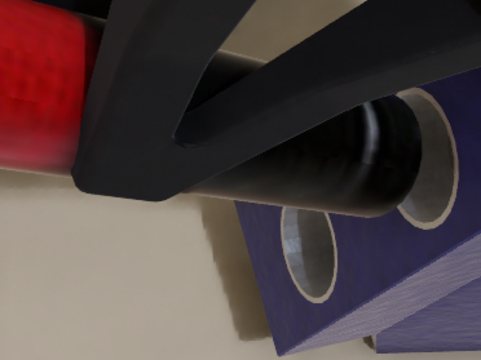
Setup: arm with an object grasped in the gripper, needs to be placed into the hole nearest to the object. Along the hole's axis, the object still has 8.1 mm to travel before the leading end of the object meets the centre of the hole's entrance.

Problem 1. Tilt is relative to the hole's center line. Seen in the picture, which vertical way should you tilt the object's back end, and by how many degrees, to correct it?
Down, 13°
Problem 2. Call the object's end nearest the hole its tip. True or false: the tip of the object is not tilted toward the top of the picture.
True
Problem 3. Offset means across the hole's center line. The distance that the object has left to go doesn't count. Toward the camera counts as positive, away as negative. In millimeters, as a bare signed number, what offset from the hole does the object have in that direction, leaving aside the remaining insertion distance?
1
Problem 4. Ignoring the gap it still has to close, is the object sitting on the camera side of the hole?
Yes
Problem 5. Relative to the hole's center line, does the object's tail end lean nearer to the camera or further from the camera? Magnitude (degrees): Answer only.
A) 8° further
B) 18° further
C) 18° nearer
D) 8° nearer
C
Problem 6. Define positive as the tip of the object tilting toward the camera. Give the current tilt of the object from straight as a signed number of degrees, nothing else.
-18
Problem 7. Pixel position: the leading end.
(381, 156)
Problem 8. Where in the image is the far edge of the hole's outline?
(385, 163)
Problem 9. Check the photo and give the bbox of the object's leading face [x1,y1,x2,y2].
[337, 95, 427, 217]
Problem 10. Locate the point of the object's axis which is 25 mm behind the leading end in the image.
(274, 135)
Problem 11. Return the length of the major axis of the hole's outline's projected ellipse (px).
130
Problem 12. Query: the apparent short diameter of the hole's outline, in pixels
69
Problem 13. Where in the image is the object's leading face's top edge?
(381, 95)
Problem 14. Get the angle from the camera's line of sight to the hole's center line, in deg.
58
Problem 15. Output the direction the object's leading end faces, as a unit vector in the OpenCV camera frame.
[0.61, 0.09, 0.79]
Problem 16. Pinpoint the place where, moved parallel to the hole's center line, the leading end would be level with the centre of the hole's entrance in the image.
(419, 151)
